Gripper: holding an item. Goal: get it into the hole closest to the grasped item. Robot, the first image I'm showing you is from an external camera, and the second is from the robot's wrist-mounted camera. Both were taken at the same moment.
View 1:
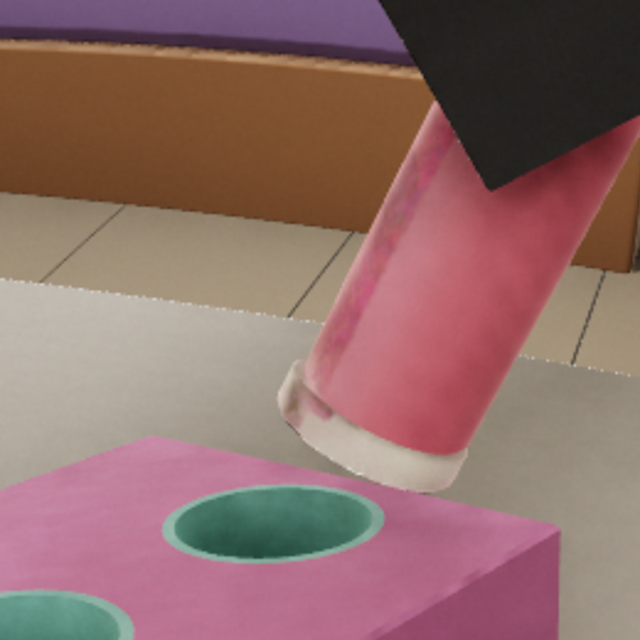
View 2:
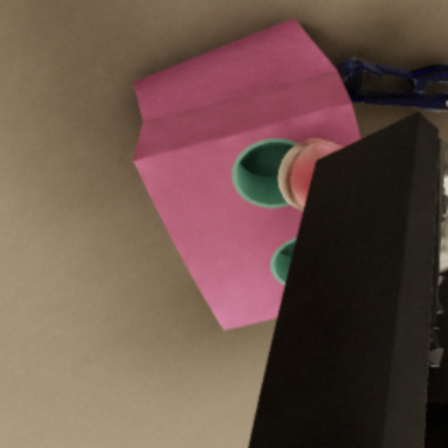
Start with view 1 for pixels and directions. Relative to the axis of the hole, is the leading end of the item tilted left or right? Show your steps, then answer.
Leading end at (364, 439)
20 mm back along its center line: (446, 278)
If it were straight, that would be at (358, 256)
The difference has a component of 86.8 px right
At about 9.65 px/mm, that's 86.8 / 9.65 = 9.0 mm
Its back end leans asin(9.0 / 20) = 27° that way, so its leading end points left
Answer: left
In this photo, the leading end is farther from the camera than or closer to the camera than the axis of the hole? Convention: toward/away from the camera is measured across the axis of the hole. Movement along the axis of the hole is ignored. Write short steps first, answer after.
View 1: leading end at (364, 439), hole at (272, 520)
View 2: leading end at (311, 174), hole at (274, 174)
Let g be the gap along the axis, d the offset away from view 1's camera, and s the offset to the right in view 1
s ≈ 10.6 mm
In view 1 it looks 8.0 mm out along the axis: 0.94 g + 0.35 d - 0.01 s = 8.0
In view 2 it looks 10.4 mm across the axis (right is positive): -0.77 d + 0.63 s = 10.4
Solving: g = 10.4 mm, d = -4.8 mm
Answer: closer
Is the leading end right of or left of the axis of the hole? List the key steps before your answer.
Leading end at (364, 439), hole at (272, 520)
Gap along the axis ≈ 10.5 mm
Pushed straight in, it lands at (367, 530)
Its miss has a component of 94.2 px right
Scale that way ≈ 8.87 px/mm
Offset = 94.2 / 8.87 = 10.6 mm
Answer: right
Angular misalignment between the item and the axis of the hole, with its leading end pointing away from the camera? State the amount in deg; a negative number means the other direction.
7
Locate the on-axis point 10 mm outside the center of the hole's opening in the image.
(267, 436)
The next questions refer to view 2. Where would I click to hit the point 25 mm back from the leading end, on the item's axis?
(359, 193)
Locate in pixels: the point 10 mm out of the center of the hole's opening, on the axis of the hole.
(277, 193)
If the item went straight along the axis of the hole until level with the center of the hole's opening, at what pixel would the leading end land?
(306, 155)
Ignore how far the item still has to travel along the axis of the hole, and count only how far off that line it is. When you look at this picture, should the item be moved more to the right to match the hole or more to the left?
left
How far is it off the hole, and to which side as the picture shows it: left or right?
10.6 mm to the right
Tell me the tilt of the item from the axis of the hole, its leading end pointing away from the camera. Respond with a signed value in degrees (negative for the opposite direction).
16
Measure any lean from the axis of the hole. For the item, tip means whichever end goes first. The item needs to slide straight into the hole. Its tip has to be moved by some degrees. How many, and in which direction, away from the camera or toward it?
16 degrees, toward the camera.
